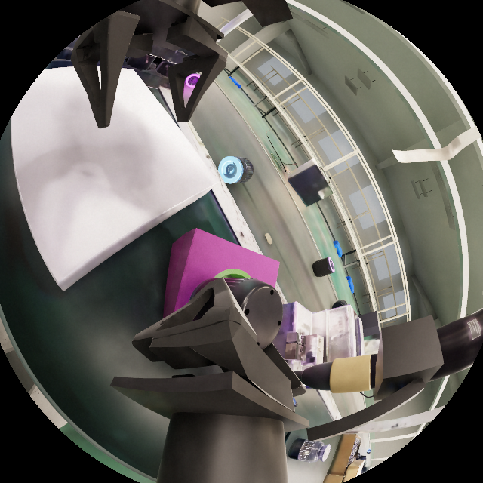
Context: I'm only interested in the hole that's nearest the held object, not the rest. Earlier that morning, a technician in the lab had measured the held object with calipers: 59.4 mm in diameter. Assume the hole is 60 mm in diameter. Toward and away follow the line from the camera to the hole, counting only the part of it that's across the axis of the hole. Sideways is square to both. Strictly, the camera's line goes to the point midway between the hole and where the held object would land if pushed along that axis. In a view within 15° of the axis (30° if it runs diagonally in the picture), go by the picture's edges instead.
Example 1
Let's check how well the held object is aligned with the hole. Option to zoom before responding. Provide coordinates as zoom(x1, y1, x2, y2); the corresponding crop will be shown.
zoom(130, 200, 300, 370)
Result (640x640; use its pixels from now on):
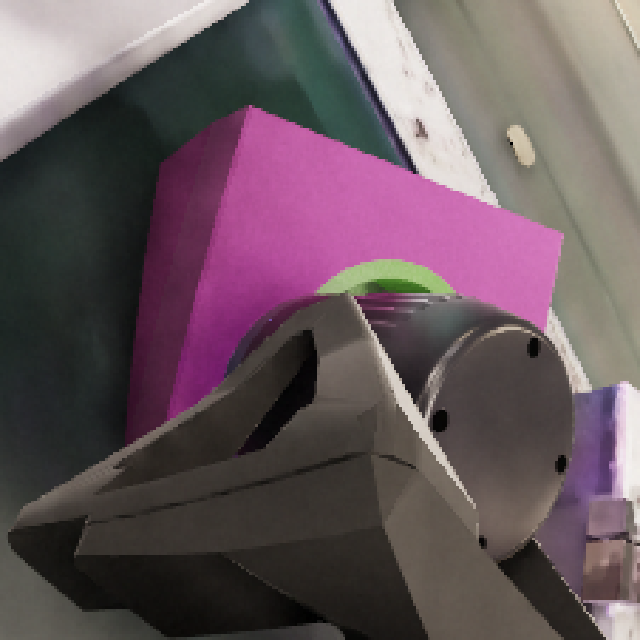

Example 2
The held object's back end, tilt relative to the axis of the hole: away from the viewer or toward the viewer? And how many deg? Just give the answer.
Away, 7 degrees

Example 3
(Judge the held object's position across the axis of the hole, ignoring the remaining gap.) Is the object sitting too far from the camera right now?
No

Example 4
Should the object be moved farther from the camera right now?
Yes

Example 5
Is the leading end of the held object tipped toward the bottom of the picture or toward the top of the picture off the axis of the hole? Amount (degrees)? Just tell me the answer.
Down, 5 degrees
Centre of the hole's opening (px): [387, 378]
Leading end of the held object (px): [313, 402]
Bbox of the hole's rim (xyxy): [295, 277, 466, 475]
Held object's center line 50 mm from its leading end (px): [454, 435]
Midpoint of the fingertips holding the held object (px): [396, 400]
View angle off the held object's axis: 37 degrees
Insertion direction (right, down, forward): [-0.58, 0.10, 0.81]
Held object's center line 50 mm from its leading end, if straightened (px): [427, 451]
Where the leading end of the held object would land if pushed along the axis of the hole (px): [298, 395]
